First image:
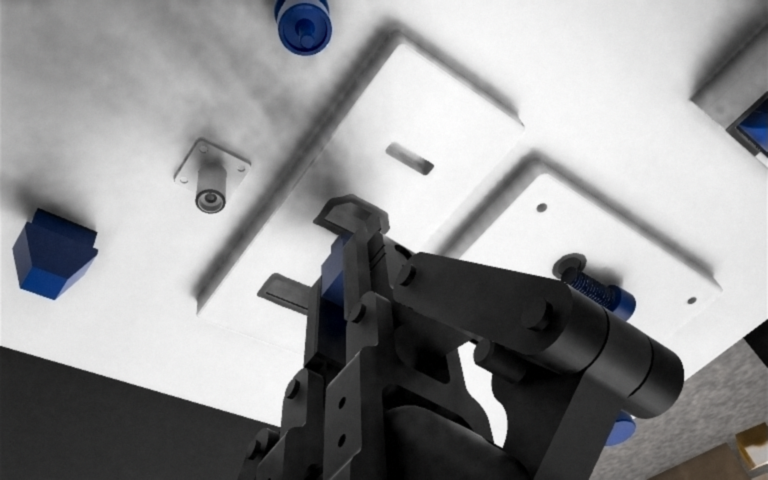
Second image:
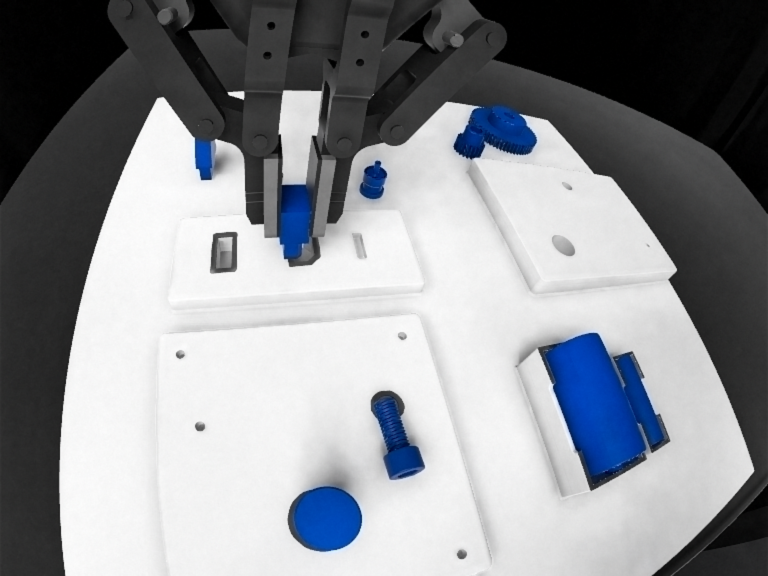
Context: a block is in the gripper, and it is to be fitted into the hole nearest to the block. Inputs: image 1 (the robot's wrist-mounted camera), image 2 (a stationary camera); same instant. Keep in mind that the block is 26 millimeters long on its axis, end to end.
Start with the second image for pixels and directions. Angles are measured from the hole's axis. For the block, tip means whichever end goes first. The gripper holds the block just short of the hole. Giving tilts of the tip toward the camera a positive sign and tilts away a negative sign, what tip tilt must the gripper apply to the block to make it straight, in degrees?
-8°

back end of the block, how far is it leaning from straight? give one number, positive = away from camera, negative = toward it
+8°

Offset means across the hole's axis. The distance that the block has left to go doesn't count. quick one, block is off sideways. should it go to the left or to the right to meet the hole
to the right

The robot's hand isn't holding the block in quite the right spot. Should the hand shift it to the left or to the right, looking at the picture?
It should shift it to the right.

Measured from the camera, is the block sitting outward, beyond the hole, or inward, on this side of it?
Inward
